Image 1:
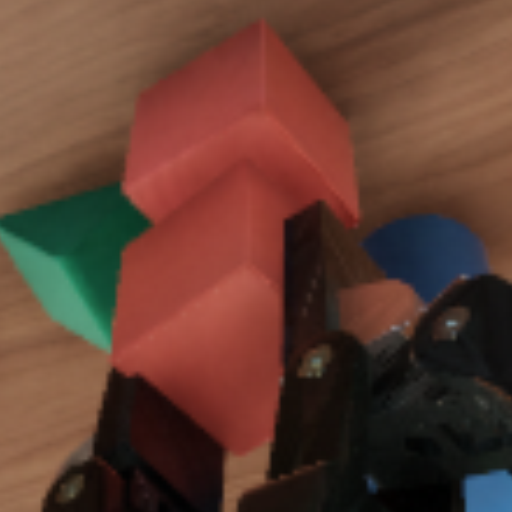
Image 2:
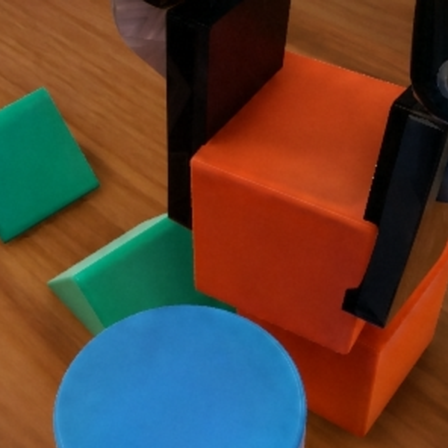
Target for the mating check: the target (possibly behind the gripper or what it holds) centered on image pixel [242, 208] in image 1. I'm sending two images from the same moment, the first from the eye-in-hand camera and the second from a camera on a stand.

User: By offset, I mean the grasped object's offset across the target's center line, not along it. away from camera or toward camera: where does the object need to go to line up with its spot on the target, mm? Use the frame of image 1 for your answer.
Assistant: toward camera, 8 mm

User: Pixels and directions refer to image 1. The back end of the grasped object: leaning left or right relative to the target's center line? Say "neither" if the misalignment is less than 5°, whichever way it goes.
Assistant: neither

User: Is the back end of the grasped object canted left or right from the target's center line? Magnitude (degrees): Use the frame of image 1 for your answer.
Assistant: right, 2°

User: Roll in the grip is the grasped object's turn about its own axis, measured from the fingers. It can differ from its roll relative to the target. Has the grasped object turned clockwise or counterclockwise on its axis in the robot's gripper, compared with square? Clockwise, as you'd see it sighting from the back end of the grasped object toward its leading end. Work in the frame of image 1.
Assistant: counterclockwise

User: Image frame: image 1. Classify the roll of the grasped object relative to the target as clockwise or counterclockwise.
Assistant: counterclockwise

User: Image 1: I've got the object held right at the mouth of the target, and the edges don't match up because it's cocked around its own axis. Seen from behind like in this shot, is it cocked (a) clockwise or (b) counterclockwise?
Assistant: b

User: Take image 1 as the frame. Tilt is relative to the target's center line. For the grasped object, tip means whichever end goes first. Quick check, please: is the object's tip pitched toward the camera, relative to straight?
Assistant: No

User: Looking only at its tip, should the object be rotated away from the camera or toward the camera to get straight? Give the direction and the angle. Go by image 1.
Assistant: Toward the camera, 3°
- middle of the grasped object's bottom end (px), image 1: x=241, y=253
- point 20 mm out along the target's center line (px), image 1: x=241, y=288
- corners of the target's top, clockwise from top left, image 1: x=118, y=190, x=263, y=105, x=364, y=224, x=224, y=299
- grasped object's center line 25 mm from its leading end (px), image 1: x=245, y=351
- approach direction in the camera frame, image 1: [-0.02, -0.46, 0.89]
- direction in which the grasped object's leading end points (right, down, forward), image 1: [-0.05, -0.42, 0.91]
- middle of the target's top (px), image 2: x=346, y=260
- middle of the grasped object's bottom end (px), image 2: x=305, y=264
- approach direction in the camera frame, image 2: [0.10, 0.56, 0.82]
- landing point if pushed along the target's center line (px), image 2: x=305, y=272
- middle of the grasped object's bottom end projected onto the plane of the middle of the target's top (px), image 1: x=241, y=244

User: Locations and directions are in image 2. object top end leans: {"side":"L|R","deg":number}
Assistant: {"side":"R","deg":4}

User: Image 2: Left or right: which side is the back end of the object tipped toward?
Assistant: Right

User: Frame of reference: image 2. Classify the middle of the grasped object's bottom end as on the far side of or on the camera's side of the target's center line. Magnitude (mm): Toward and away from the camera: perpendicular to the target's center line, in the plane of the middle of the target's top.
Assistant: camera's side, 3 mm
